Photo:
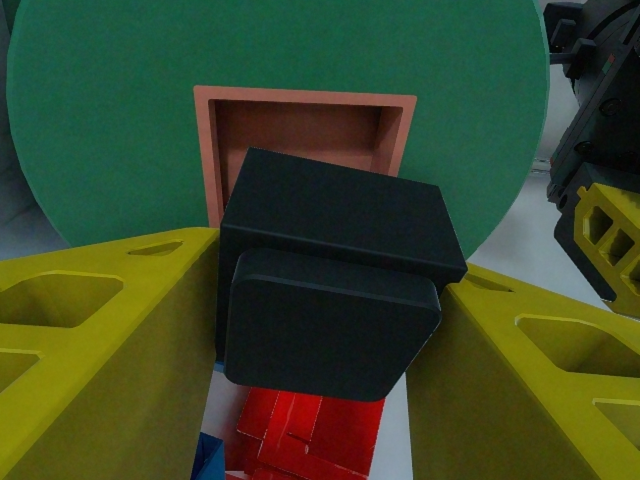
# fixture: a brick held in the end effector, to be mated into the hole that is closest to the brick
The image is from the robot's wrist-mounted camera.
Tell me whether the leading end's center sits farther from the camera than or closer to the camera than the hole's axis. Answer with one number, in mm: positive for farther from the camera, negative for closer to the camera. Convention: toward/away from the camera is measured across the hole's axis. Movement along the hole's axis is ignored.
+5.0

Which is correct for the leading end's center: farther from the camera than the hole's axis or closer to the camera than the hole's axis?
farther

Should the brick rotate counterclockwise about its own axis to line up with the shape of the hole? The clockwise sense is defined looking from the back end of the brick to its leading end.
yes

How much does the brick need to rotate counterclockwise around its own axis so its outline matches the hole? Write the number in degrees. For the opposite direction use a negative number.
+7

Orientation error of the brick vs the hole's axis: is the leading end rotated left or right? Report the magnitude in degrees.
10° right

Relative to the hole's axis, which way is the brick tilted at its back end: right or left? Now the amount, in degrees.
10° left

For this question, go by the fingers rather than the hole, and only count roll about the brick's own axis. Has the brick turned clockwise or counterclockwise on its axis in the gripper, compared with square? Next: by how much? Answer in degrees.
8° clockwise
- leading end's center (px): [325, 238]
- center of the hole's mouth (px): [303, 187]
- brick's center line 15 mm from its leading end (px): [322, 301]
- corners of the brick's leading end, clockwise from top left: [248, 145], [440, 185], [379, 303], [235, 279]
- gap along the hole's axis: 10.8 mm
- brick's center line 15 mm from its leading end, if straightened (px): [340, 299]
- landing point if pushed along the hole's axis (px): [317, 205]
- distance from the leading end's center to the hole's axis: 5.3 mm
